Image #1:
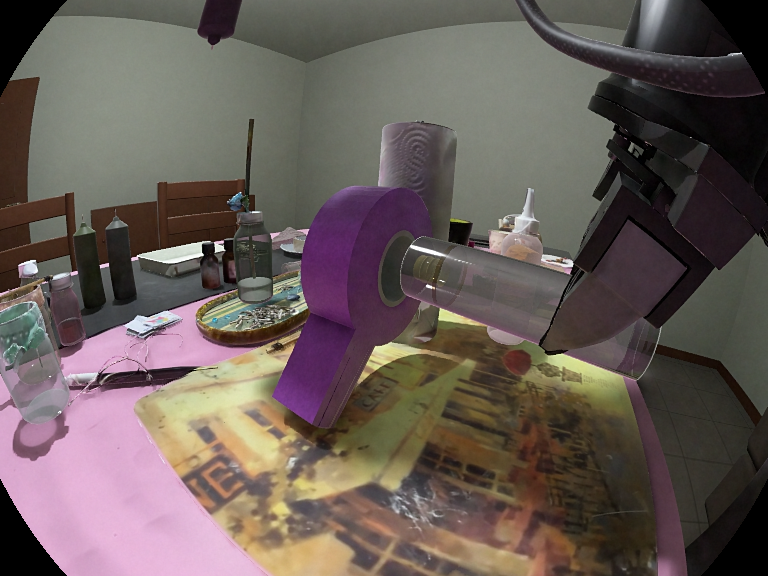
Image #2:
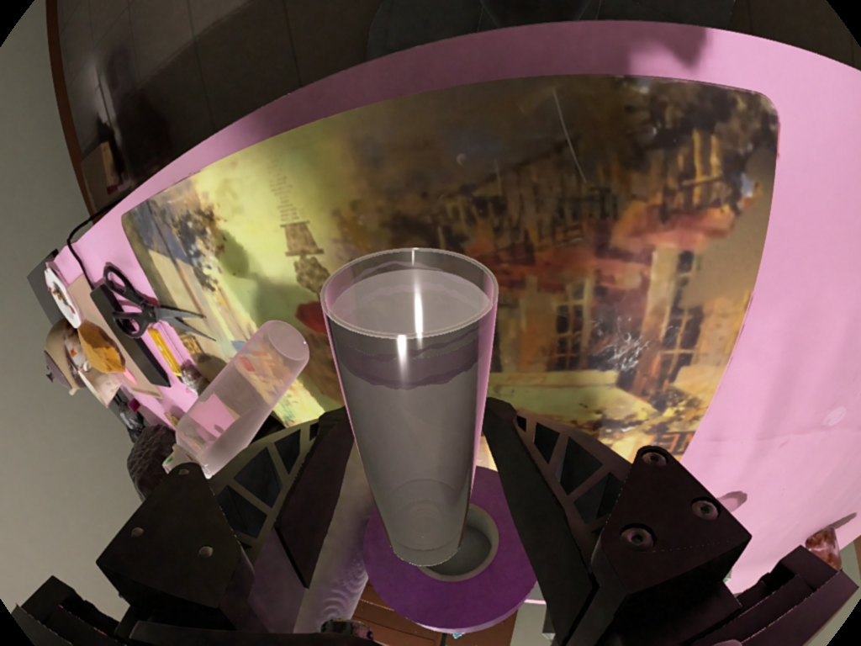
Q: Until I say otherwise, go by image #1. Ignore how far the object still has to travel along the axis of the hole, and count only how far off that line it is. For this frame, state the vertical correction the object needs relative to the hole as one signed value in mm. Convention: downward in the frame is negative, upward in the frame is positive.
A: -4.0 mm
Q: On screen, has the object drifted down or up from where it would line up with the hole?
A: Up
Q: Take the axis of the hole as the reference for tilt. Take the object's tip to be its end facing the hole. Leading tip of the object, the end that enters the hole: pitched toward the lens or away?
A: Away
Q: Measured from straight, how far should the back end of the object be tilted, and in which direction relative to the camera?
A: 7°, away from the camera
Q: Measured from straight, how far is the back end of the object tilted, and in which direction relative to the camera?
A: 7°, toward the camera
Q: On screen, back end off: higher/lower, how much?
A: Lower, 4°
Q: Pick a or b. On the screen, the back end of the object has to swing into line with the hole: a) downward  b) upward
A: b
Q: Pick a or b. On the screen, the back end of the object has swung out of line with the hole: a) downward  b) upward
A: a
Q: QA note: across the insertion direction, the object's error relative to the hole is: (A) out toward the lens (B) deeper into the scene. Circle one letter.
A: B
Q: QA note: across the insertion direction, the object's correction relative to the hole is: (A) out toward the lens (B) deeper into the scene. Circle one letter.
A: A
